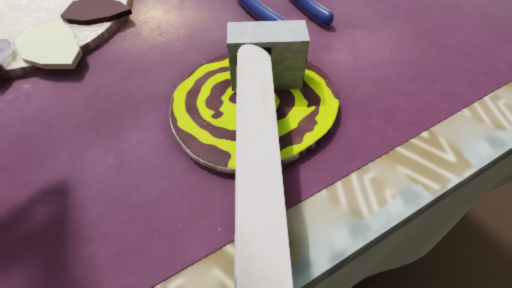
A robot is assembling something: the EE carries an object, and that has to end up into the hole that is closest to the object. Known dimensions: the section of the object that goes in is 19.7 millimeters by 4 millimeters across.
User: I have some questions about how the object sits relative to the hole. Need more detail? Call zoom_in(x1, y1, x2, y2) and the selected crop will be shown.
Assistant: zoom_in(200, 20, 310, 130)
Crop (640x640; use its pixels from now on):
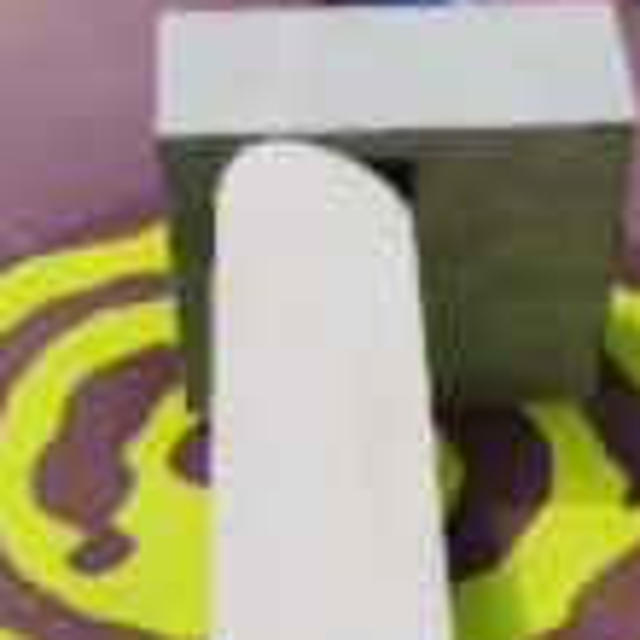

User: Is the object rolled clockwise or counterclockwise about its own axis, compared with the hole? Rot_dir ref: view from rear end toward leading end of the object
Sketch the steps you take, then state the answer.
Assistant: Across its leading end, its midline runs from (262, 148) to (362, 175)
Matched to the hole, that would run from (260, 163) to (365, 160)
So it's rolled about 20° clockwise
=> clockwise

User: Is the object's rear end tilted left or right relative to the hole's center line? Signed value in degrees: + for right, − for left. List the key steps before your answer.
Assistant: Leading end at (312, 162)
50 mm back along its center line: (326, 515)
If it were straight, that would be at (330, 520)
The difference has a component of 3.3 px left
At about 11.76 px/mm, that's 3.3 / 11.76 = 0.3 mm
Its rear end leans asin(0.3 / 50) = 0° that way
=> 0

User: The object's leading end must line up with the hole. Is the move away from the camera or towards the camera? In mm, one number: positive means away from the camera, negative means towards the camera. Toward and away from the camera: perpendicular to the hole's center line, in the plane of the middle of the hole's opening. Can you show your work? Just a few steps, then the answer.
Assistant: Leading end at (312, 162), hole at (316, 182)
Gap along the axis ≈ 1.0 mm
Pushed straight in, it lands at (312, 155)
Its miss has a component of 27.1 px towards the camera
Scale that way ≈ 8.22 px/mm
Offset = 27.1 / 8.22 = 3.3 mm
=> 3.3

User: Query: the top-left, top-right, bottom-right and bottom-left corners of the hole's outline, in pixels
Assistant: (213, 163), (419, 157), (417, 201), (216, 207)

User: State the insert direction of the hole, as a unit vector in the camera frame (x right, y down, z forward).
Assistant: [-0.03, -0.80, 0.60]

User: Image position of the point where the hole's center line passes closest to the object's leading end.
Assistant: (317, 188)

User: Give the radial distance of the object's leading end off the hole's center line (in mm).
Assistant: 3.3 mm
